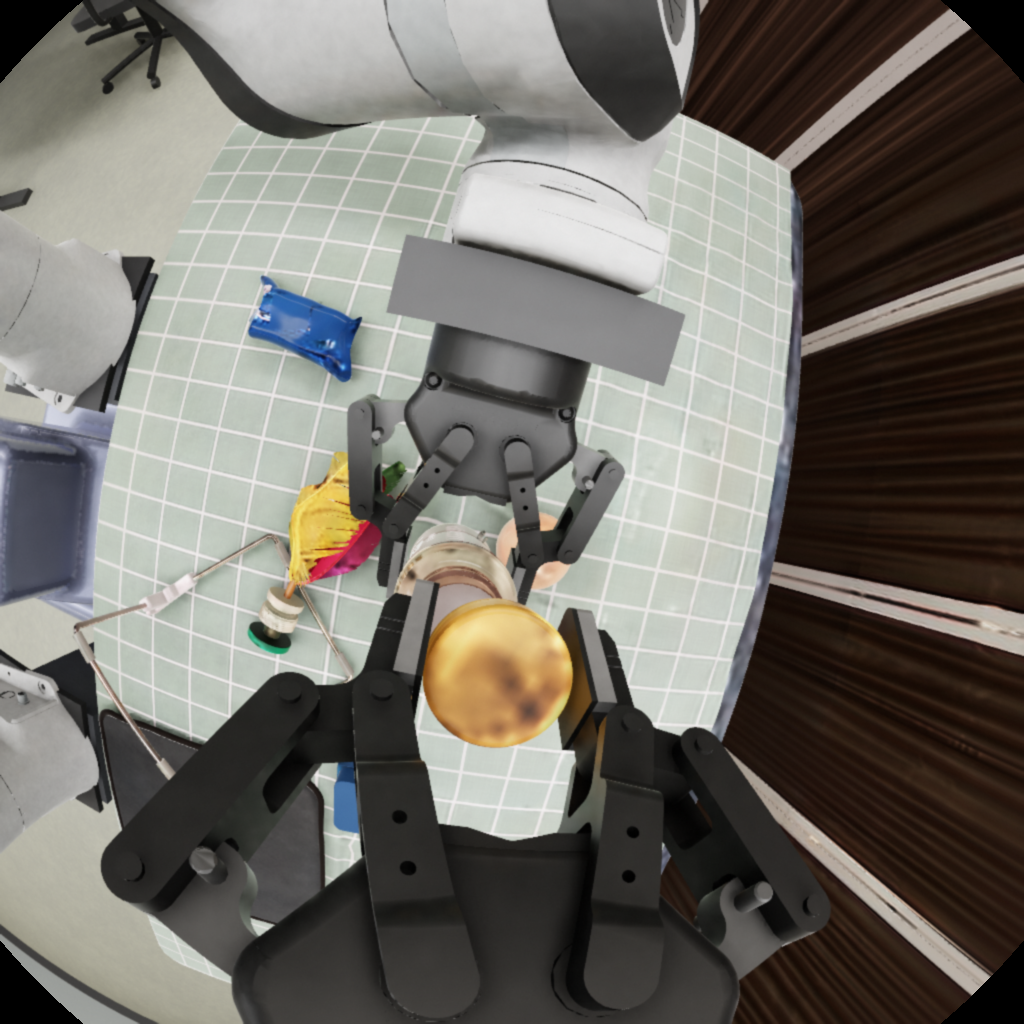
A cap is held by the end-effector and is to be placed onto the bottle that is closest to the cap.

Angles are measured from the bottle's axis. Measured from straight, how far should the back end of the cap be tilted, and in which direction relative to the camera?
8°, away from the camera
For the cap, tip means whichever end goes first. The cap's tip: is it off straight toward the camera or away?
Away, by 8°.
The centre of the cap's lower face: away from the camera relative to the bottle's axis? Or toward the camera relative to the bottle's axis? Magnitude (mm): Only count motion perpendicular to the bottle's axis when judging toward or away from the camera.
Away, 2 mm
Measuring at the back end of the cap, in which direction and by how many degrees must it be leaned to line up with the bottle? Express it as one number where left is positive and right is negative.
+2°
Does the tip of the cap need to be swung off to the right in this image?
Yes.
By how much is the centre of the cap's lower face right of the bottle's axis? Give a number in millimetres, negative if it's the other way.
9
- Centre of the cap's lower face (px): (492, 665)
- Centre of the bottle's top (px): (458, 629)
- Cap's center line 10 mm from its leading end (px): (496, 674)
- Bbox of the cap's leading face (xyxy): [423, 598, 559, 729]
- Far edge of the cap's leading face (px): (504, 728)
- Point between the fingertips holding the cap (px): (498, 630)
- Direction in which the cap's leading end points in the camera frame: [-0.15, 0.10, 0.98]
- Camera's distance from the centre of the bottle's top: 16.6 cm
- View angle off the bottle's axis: 17°
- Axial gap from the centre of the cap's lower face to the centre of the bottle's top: 34 mm
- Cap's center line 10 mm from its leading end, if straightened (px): (496, 679)
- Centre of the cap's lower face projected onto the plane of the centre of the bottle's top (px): (483, 631)
